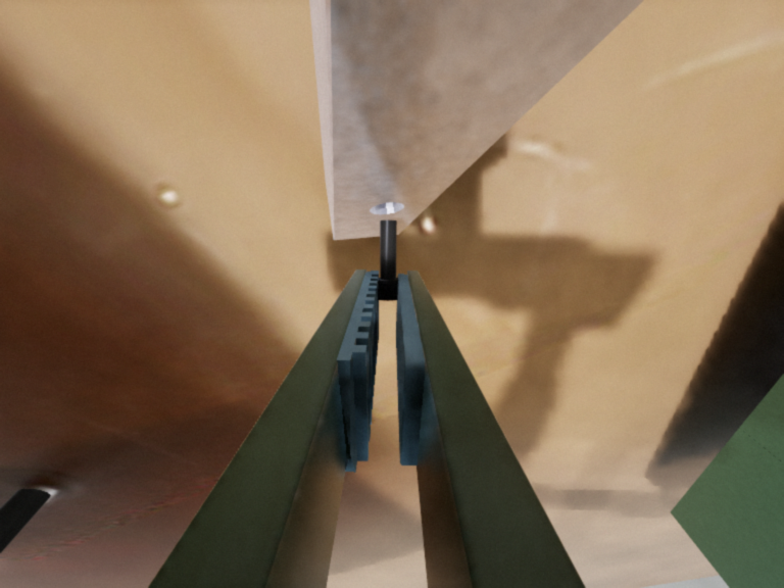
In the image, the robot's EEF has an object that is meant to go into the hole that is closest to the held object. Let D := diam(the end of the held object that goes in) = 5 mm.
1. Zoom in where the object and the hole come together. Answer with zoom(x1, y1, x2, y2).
zoom(340, 180, 480, 320)
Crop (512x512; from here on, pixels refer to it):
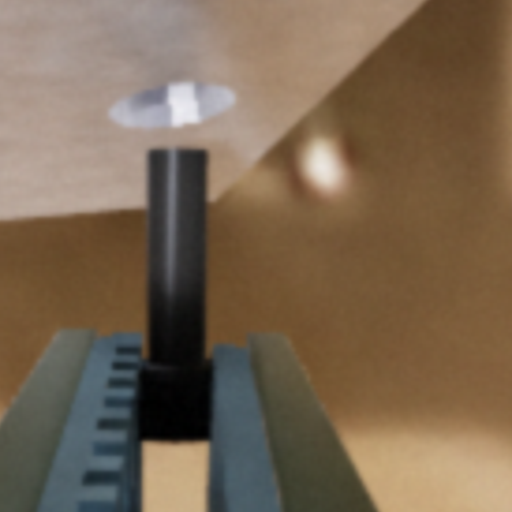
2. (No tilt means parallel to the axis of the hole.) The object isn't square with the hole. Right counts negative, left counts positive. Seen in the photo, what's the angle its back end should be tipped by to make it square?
-8°
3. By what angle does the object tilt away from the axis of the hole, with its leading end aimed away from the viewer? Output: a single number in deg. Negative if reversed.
-8
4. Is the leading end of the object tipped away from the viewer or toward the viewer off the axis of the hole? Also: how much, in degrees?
8° toward
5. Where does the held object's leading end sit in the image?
x=177, y=151
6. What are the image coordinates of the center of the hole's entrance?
x=172, y=107
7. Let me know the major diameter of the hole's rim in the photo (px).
127
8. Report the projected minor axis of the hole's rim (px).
41
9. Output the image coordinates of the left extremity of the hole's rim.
x=108, y=116
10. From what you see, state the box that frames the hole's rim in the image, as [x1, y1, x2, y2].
[108, 83, 234, 127]
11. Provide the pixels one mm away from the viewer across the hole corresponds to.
4.1
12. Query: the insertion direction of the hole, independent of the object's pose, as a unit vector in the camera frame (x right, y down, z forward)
[-0.13, -0.99, -0.03]
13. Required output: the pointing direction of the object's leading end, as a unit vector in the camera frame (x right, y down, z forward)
[0.00, -0.99, -0.16]
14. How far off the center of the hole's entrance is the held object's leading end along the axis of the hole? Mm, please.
2.8 mm
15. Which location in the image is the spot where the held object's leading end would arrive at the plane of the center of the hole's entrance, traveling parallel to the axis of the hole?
x=172, y=117
